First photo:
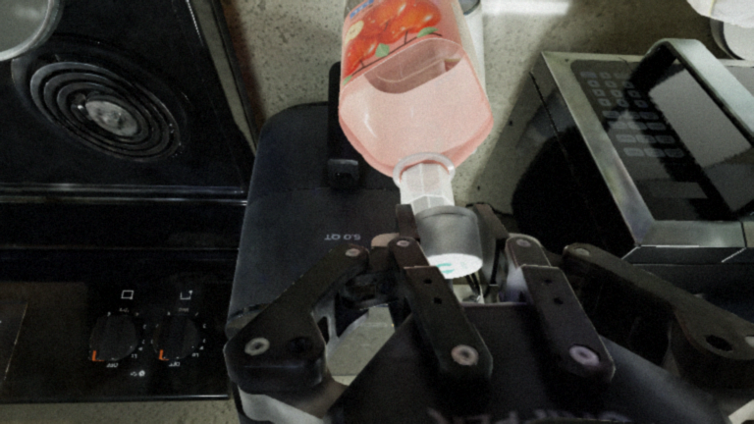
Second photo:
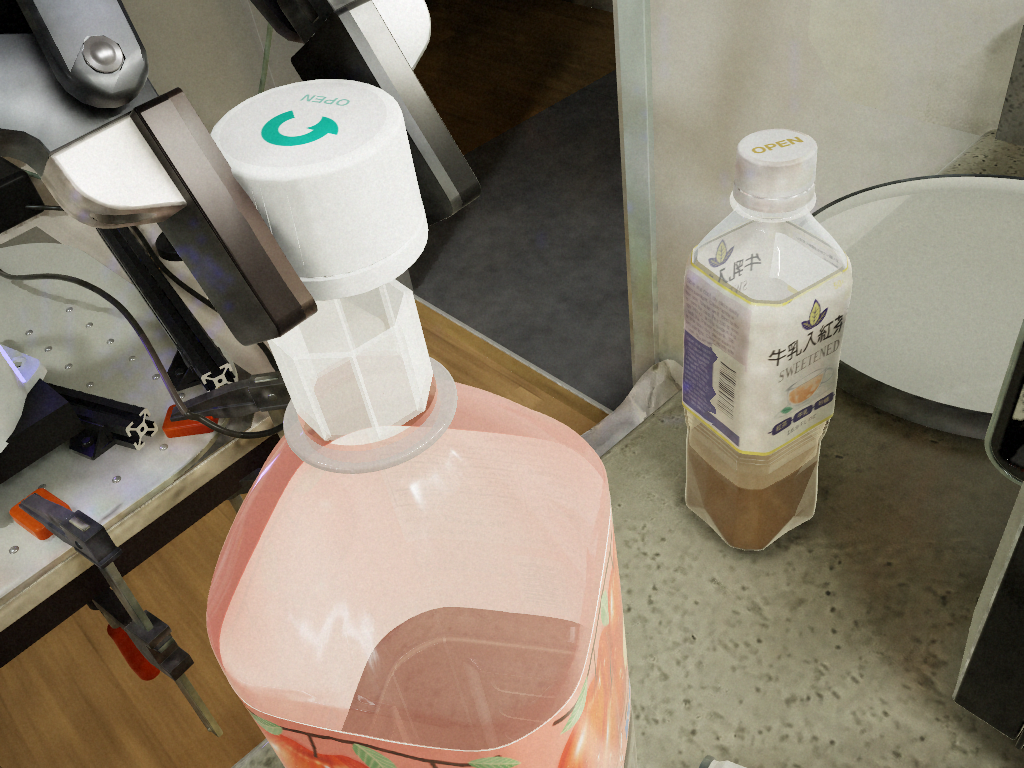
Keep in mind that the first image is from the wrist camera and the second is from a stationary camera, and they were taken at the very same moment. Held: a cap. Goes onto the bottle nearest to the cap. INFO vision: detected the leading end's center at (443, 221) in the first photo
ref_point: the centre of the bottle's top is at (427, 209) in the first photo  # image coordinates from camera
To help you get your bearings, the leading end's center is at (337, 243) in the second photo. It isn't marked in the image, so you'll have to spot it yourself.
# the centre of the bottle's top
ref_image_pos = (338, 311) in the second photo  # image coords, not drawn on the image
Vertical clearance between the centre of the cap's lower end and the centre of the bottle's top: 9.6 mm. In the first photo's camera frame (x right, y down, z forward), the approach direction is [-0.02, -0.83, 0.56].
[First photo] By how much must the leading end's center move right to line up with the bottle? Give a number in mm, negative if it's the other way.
-6.5
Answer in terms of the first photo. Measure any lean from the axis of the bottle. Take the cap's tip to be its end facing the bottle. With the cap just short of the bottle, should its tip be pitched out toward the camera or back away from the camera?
Back away from the camera
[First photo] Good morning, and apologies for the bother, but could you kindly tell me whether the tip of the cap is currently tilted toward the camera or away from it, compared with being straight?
Toward
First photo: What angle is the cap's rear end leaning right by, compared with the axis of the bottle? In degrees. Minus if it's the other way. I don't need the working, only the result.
-1.8
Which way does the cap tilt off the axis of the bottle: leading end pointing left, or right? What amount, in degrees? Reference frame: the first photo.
1.8 degrees right
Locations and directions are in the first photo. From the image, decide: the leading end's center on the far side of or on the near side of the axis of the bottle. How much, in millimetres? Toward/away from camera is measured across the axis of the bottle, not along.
2.4 mm to the near side
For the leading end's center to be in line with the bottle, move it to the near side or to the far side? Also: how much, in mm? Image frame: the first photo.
2.4 mm to the far side
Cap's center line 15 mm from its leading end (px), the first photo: (446, 250)
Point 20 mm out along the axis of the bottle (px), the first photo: (432, 245)
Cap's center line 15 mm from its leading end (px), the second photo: (316, 167)
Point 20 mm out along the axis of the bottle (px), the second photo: (306, 212)
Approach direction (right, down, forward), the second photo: [0.12, 0.74, 0.67]
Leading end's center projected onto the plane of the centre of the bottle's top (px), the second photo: (350, 288)
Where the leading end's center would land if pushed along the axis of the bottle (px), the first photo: (440, 205)
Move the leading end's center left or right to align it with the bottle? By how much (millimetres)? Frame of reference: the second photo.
3.3 mm left
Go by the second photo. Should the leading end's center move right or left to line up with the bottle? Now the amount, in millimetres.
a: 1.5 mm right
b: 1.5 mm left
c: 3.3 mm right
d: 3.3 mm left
d
